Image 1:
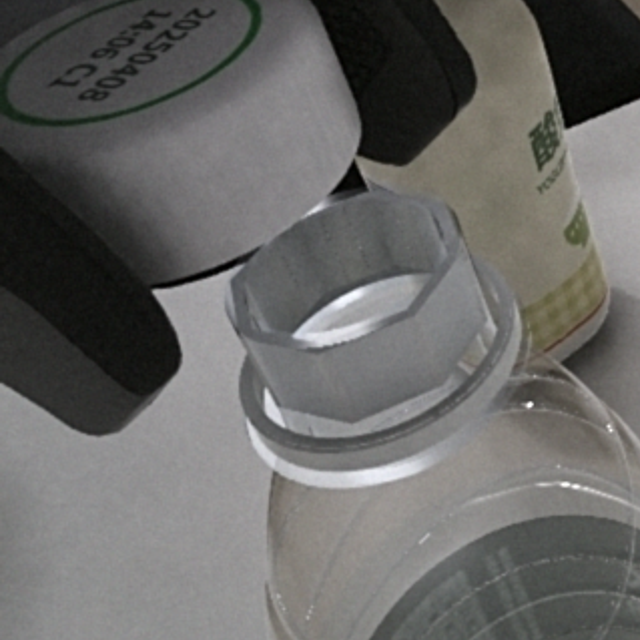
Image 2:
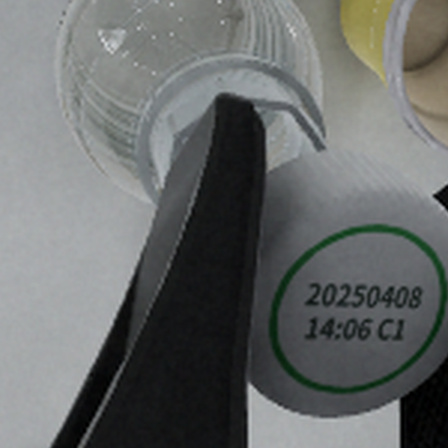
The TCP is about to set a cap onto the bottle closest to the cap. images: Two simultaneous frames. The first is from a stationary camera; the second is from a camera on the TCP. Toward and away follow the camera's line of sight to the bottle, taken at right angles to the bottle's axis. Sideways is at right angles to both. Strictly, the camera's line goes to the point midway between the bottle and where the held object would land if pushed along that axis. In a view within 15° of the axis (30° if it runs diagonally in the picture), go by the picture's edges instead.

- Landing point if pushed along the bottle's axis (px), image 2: (293, 208)
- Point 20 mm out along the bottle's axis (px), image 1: (278, 113)
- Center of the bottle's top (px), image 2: (250, 177)
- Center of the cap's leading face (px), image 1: (198, 173)
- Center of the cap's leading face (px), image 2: (326, 258)
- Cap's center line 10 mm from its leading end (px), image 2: (350, 294)
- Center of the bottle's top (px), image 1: (344, 260)
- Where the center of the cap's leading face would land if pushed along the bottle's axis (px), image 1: (265, 303)
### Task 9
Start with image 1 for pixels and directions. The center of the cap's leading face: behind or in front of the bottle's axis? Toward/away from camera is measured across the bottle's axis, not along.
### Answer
In front
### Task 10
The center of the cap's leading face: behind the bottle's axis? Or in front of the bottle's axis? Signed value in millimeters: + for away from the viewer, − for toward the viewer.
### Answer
-1
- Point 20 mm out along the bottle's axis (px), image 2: (281, 230)
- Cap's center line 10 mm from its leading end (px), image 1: (153, 89)
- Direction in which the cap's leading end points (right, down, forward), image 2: [-0.34, -0.30, 0.89]
